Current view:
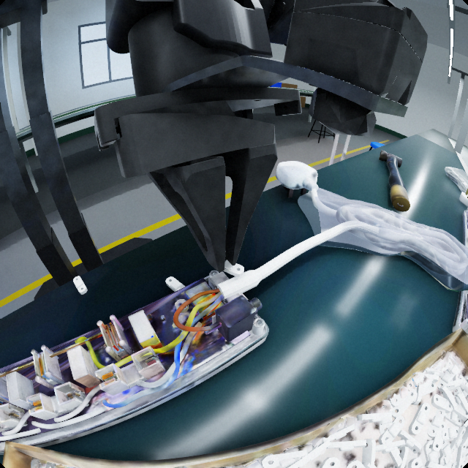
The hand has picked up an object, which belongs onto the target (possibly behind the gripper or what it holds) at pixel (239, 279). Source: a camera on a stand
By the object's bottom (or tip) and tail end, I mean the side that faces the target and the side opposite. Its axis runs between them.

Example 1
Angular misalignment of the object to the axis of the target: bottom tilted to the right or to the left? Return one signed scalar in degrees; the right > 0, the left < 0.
-1
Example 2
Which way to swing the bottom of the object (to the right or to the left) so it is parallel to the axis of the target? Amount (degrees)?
Right, 1 degree
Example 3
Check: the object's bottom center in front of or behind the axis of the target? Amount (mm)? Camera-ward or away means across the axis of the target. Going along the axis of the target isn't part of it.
Behind, 8 mm
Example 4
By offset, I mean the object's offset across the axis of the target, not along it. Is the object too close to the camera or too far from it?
Too far
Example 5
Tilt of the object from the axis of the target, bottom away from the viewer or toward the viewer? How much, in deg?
Away, 2 degrees
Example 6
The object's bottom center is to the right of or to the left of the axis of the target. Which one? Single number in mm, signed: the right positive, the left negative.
-7
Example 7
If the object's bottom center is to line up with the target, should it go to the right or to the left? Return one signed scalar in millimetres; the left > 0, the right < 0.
-7
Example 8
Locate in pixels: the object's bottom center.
(228, 268)
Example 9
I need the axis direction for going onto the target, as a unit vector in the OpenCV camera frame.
[-0.03, 0.77, 0.64]
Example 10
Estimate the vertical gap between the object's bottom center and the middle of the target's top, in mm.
2 mm
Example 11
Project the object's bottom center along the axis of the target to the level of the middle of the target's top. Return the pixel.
(228, 269)
